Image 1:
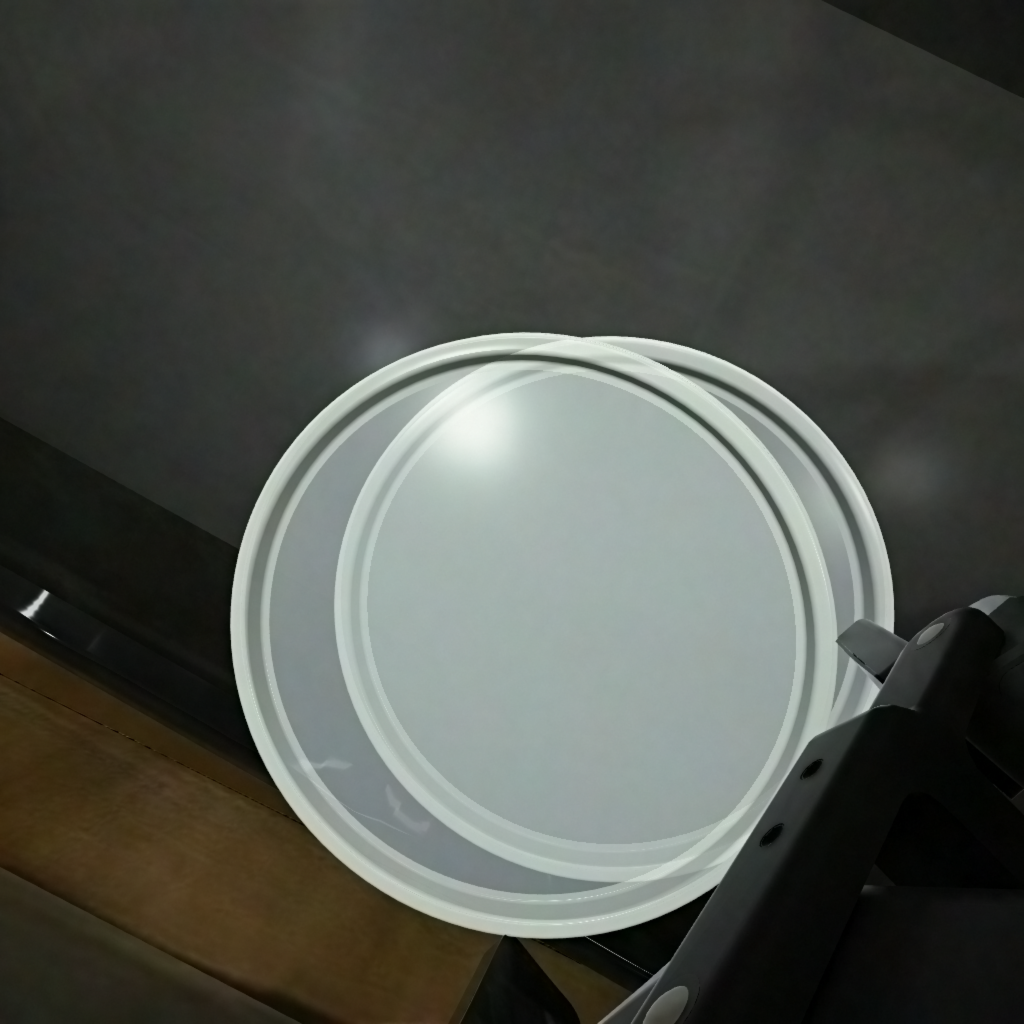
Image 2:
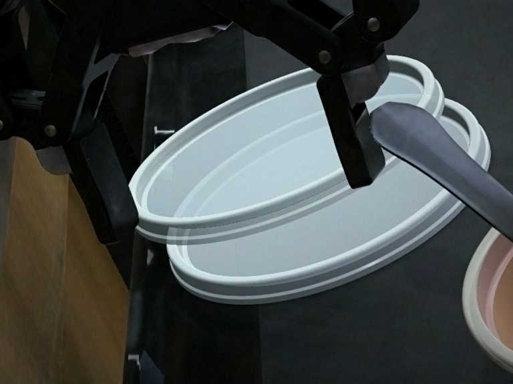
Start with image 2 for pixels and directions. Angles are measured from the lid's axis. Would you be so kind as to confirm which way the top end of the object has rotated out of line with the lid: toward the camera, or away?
Away

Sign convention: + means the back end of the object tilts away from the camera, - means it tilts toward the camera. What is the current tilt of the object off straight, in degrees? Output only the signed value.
+4

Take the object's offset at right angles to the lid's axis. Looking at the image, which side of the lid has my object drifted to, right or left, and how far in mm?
Left, 7.0 mm

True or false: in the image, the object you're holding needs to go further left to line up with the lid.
False

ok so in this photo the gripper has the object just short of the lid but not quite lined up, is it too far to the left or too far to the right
too far to the left

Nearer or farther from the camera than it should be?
farther
